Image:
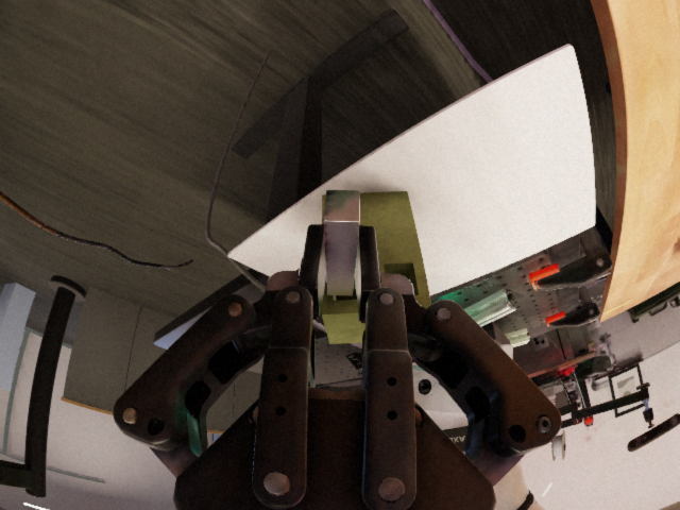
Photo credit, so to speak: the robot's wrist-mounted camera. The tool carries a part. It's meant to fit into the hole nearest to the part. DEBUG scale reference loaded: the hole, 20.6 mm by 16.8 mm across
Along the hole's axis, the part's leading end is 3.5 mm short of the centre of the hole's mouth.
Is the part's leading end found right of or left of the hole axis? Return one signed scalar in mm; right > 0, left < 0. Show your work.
Leading end at (340, 281), hole at (348, 282)
Gap along the axis ≈ 3.5 mm
Pushed straight in, it lands at (340, 285)
Its miss has a component of 7.7 px left
Scale that way ≈ 1.86 px/mm
Offset = 7.7 / 1.86 = 4.1 mm
Final answer: -4.1
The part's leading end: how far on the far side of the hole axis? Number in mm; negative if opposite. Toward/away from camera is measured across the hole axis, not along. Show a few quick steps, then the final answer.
Leading end at (340, 281), hole at (348, 282)
Gap along the axis ≈ 3.5 mm
Pushed straight in, it lands at (340, 285)
Its miss has a component of 2.0 px closer to the camera
Scale that way ≈ 1.64 px/mm
Offset = 2.0 / 1.64 = 1.2 mm
Final answer: -1.2
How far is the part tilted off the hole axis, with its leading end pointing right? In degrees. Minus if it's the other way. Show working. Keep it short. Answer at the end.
Leading end at (340, 281)
50 mm back along its center line: (341, 219)
If it were straight, that would be at (334, 221)
The difference has a component of 7.5 px right
At about 2.57 px/mm, that's 7.5 / 2.57 = 2.9 mm
Its tail end leans asin(2.9 / 50) = 3° that way, so its leading end points left
Final answer: -3
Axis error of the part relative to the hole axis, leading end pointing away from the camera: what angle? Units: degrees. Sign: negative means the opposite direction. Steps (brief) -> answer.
If it were straight, the part would be seen about 28° from end-on
It's seen about 29° from end-on
Its tail end leans 29 - 28 = 1° farther from the camera, so its leading end points closer to the camera
Final answer: -1
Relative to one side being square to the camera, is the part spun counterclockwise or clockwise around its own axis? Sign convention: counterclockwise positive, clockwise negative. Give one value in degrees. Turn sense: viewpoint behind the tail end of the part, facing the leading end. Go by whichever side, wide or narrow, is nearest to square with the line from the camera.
-1
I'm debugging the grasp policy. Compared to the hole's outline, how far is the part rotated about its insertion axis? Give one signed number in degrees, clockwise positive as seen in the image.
4°
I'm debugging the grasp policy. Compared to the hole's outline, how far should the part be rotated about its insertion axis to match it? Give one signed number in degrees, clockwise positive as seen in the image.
-4°
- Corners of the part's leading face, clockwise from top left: (329, 268), (353, 269), (352, 296), (327, 295)
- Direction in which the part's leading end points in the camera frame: [-0.01, 0.56, 0.83]
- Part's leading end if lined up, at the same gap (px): (348, 279)
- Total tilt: 3 degrees
